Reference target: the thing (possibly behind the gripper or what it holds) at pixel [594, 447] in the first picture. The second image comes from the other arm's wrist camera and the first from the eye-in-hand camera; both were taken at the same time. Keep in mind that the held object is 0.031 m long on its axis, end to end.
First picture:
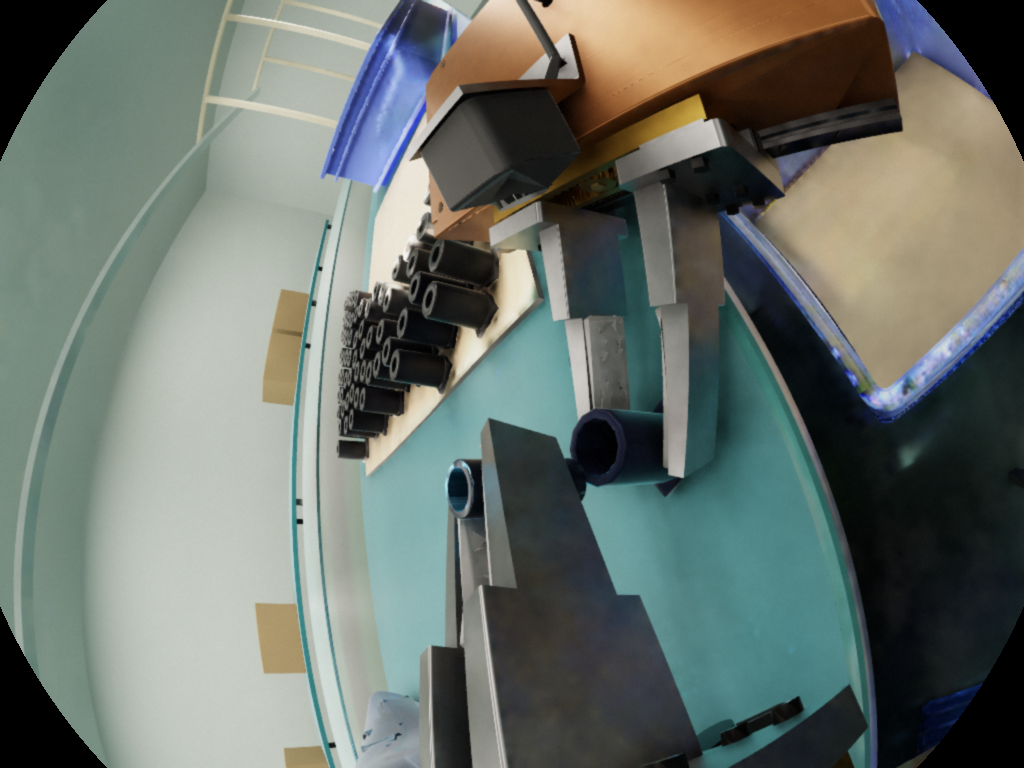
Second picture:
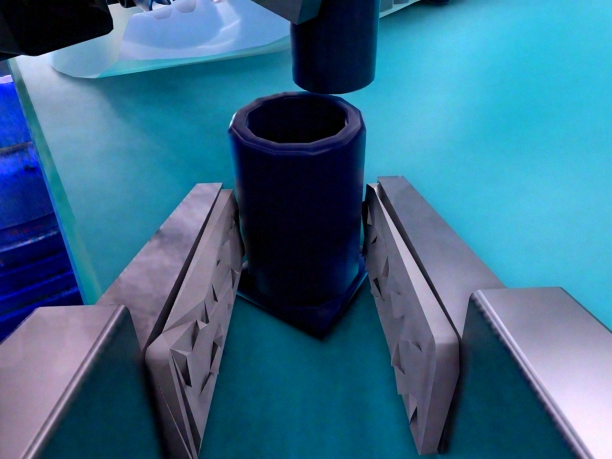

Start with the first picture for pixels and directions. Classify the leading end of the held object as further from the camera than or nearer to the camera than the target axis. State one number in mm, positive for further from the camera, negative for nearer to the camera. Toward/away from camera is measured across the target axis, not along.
7.7
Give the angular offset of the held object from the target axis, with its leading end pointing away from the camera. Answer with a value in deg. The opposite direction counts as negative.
0.6
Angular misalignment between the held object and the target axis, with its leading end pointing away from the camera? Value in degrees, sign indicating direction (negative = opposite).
0.6
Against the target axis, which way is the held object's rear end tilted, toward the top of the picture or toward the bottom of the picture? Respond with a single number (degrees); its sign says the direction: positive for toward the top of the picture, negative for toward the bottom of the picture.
-1.2
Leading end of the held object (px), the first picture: (569, 483)
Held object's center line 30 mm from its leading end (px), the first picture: (461, 489)
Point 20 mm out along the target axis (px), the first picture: (527, 445)
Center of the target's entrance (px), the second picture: (296, 117)
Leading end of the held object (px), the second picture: (333, 79)
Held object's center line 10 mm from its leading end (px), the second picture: (333, 6)
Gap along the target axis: 1.1 mm
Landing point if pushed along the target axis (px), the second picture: (333, 86)
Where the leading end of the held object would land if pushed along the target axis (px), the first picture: (573, 482)
